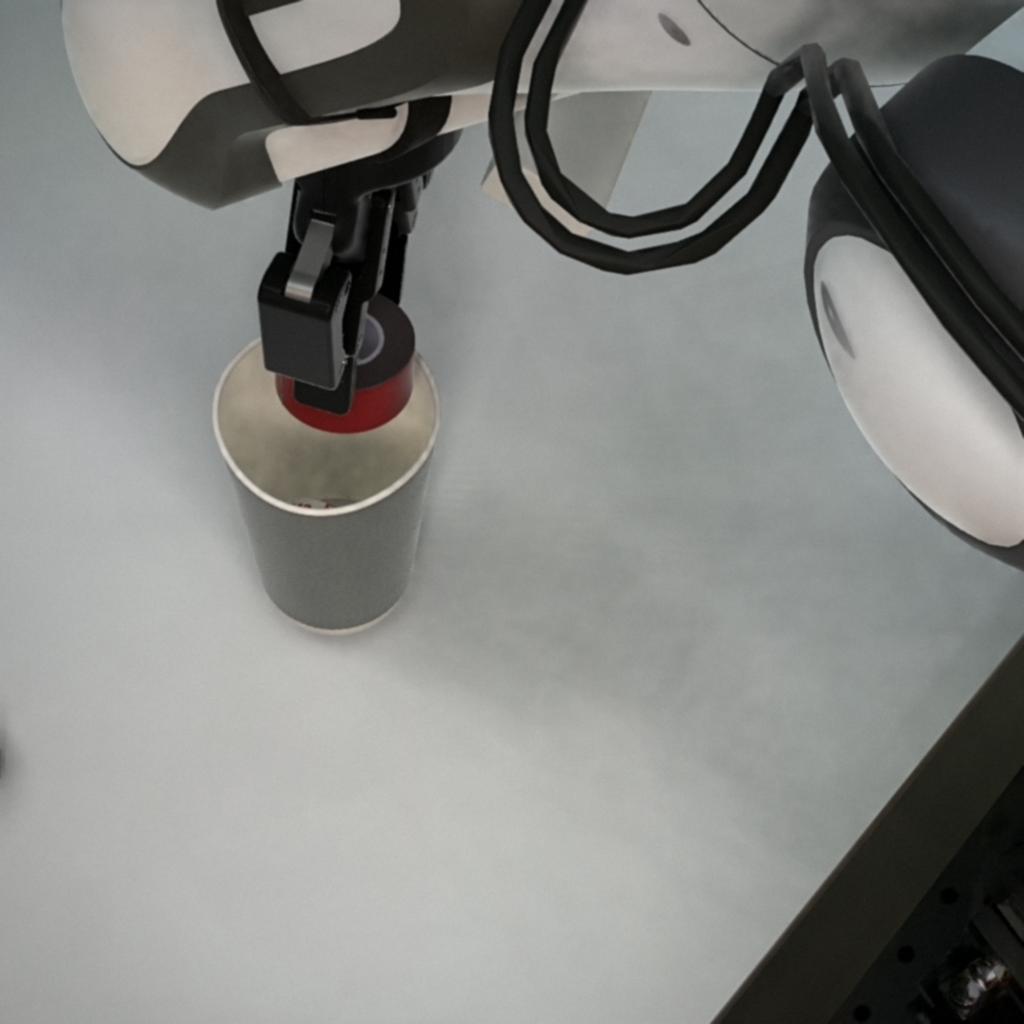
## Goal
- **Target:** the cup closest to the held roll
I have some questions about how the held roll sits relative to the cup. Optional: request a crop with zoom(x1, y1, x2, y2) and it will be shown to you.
zoom(150, 120, 610, 580)
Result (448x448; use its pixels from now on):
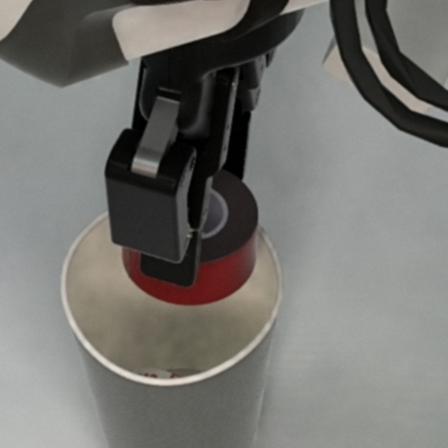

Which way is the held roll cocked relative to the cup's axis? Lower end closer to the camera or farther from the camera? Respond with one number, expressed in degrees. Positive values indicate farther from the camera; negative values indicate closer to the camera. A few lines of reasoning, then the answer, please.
If it were straight, the held roll would be seen about 30° from end-on
It's seen about 41° from end-on
Its top leans 41 - 30 = 11° farther from the camera, so its lower end points closer to the camera
So: -11

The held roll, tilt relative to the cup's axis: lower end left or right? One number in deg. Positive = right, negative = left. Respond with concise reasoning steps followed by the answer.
Lower end at [188, 254]
10 mm back along its center line: [188, 238]
If it were straight, that would be at [187, 242]
The difference has a component of 1.3 px right
At about 2.57 px/mm, that's 1.3 / 2.57 = 0.5 mm
Its top leans asin(0.5 / 10) = 3° that way, so its lower end points left
So: -3

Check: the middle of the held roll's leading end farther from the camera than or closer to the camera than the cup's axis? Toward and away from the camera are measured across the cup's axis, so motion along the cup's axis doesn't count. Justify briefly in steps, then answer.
Lower end at [188, 254], cup at [171, 285]
Gap along the axis ≈ 8.8 mm
Pushed straight in, it lands at [189, 266]
Its miss has a component of 18.2 px farther from the camera
Scale that way ≈ 2.21 px/mm
Offset = 18.2 / 2.21 = 8.2 mm
So: farther

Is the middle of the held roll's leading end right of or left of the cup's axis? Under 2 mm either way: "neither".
right

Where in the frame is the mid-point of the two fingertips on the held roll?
[194, 230]

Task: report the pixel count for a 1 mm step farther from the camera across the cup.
2.2

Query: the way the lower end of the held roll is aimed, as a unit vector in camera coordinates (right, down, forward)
[-0.06, 0.62, 0.78]
